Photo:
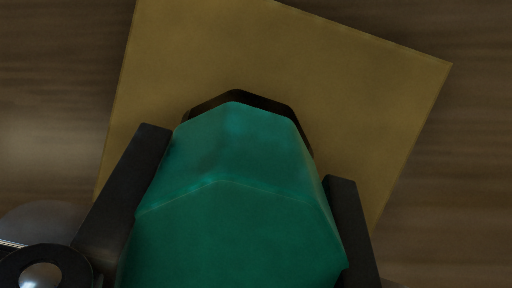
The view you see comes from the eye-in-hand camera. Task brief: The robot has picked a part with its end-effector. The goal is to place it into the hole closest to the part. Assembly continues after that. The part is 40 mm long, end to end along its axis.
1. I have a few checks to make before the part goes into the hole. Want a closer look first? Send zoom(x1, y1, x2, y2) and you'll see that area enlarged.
zoom(70, 0, 350, 280)
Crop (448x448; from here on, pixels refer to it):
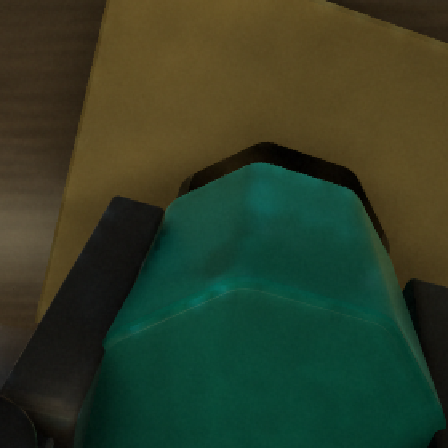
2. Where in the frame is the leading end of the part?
[269, 275]
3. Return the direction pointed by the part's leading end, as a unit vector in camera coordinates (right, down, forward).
[-0.01, -0.40, 0.92]
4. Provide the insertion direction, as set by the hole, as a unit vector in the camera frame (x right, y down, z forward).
[0.04, -0.29, 0.95]
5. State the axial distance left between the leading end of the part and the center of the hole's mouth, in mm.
9 mm
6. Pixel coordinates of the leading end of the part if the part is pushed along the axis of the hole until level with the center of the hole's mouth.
[274, 256]
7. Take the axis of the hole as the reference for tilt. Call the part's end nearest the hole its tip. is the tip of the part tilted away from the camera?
no
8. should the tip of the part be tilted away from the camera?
yes
